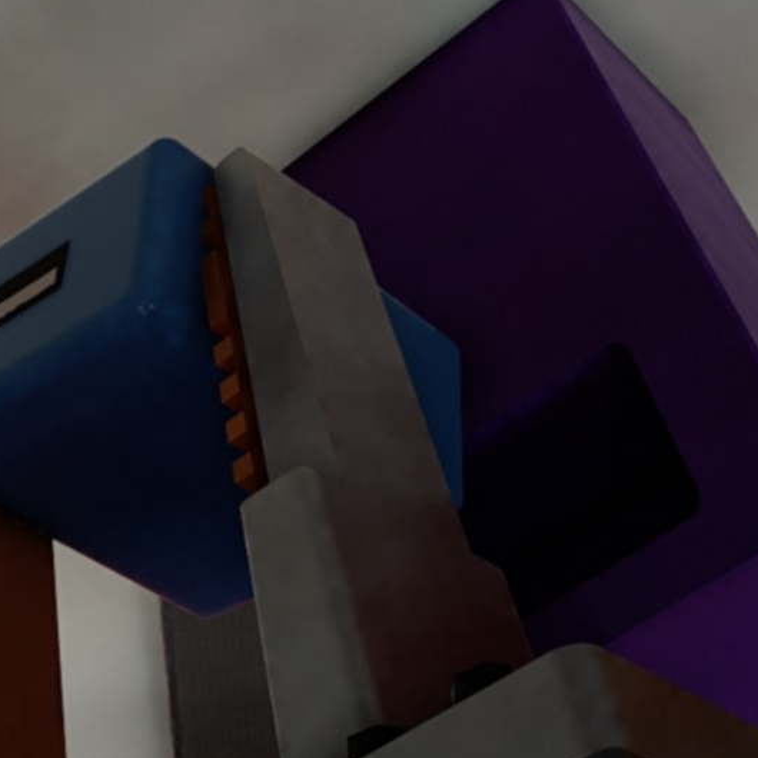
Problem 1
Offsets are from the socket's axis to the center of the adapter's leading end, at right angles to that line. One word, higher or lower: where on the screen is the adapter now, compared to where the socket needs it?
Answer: lower

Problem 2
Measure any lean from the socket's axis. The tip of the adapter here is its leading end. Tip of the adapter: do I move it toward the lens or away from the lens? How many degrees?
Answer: Away from the lens, 8°

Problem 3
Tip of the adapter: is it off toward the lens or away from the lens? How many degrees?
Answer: Toward the lens, 8°

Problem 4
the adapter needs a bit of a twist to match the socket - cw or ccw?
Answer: ccw

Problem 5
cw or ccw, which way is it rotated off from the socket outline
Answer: cw

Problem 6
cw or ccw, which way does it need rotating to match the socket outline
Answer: ccw

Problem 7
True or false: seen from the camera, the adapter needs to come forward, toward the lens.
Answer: True

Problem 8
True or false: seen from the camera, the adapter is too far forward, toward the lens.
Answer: False

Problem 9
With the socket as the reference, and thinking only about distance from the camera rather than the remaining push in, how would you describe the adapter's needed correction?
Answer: Closer to the camera

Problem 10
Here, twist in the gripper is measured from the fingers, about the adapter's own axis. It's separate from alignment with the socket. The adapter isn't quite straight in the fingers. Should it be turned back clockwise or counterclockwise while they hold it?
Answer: It should be turned back counterclockwise, 11 degrees.

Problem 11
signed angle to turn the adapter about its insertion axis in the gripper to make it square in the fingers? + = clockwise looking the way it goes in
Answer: -11°
